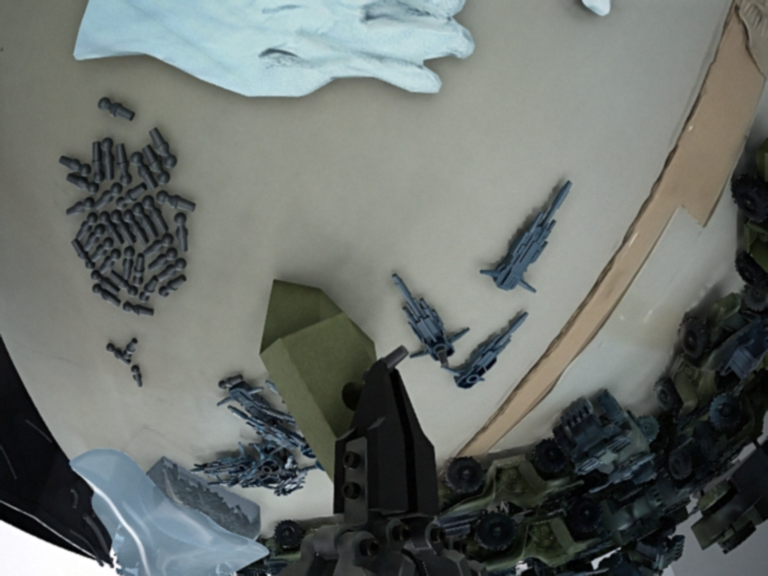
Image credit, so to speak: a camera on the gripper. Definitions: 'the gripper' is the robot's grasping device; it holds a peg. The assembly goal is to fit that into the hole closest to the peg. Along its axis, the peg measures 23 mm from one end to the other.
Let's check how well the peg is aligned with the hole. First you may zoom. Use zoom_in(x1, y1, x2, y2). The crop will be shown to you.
zoom_in(320, 330, 440, 450)
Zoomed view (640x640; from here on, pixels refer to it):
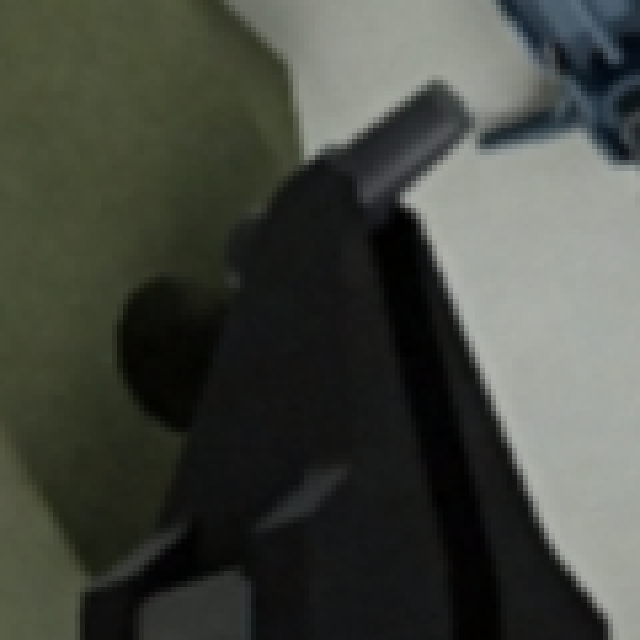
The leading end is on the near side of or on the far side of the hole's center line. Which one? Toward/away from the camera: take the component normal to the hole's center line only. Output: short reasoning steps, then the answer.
Leading end at [235, 281], hole at [186, 354]
Gap along the axis ≈ 7.5 mm
Pushed straight in, it lands at [181, 304]
Its miss has a component of 14.9 px to the far side
Scale that way ≈ 9.89 px/mm
Offset = 14.9 / 9.89 = 1.5 mm
Final answer: Far side
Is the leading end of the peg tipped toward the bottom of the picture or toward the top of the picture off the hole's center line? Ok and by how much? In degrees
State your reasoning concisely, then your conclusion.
Leading end at [235, 281]
20 mm back along its center line: [423, 131]
If it were straight, that would be at [402, 208]
The difference has a component of 65.8 px toward the top of the picture
At about 13.88 px/mm, that's 65.8 / 13.88 = 4.7 mm
Its tail end leans asin(4.7 / 20) = 14° that way, so its leading end points toward the bottom of the picture
Final answer: Down, 14°
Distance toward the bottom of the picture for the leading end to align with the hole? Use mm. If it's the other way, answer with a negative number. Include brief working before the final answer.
Leading end at [235, 281], hole at [186, 354]
Gap along the axis ≈ 7.5 mm
Pushed straight in, it lands at [181, 304]
Its miss has a component of 47.8 px toward the top of the picture
Scale that way ≈ 12.42 px/mm
Offset = 47.8 / 12.42 = 3.8 mm
Final answer: 3.8
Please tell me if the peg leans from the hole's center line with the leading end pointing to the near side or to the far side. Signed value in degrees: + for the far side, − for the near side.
-21
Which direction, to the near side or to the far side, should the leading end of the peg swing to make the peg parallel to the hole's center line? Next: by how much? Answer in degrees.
Far side, 21°
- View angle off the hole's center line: 37°
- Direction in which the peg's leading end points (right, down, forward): [-0.71, 0.65, 0.27]
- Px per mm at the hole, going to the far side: 10.0
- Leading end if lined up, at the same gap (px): [241, 332]
